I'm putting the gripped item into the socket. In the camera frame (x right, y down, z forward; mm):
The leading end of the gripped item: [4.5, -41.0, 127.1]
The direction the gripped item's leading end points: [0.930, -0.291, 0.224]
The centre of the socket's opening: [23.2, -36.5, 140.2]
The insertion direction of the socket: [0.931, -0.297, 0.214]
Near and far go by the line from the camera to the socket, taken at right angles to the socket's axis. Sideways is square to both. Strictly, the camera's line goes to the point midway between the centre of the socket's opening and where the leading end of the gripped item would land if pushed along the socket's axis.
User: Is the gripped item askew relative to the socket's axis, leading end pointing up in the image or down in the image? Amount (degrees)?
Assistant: Down, 0.4°

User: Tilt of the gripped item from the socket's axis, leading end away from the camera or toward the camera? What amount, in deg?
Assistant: Away, 0.5°

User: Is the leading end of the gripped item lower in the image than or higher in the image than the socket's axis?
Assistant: Higher

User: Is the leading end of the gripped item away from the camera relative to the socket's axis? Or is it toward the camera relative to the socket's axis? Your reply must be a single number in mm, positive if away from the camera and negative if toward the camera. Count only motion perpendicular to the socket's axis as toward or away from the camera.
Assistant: -6
